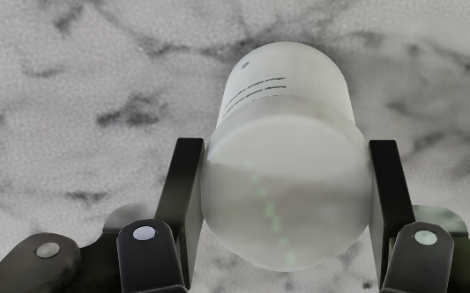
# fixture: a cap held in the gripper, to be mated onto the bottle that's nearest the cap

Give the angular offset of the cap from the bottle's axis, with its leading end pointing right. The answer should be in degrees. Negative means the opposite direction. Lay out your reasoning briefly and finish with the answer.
Leading end at [287, 171]
10 mm back along its center line: [286, 189]
If it were straight, that would be at [287, 188]
The difference has a component of 0.1 px left
At about 3.78 px/mm, that's 0.1 / 3.78 = 0.0 mm
Its tail end leans asin(0.0 / 10) = 0° that way
Answer: 0
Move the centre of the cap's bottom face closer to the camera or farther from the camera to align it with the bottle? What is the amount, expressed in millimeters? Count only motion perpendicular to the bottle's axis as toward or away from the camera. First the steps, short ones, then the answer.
Leading end at [287, 171], bottle at [284, 215]
Gap along the axis ≈ 8.3 mm
Pushed straight on, it lands at [287, 157]
Its miss has a component of 57.6 px closer to the camera
Scale that way ≈ 2.98 px/mm
Offset = 57.6 / 2.98 = 19.3 mm
Answer: 19.3 mm farther
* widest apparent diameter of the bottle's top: 135 px
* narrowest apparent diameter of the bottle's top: 116 px
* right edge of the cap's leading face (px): [371, 173]
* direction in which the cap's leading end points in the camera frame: [0.03, -0.39, 0.92]
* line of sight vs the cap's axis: 29 deg
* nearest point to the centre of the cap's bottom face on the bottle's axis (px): [284, 230]
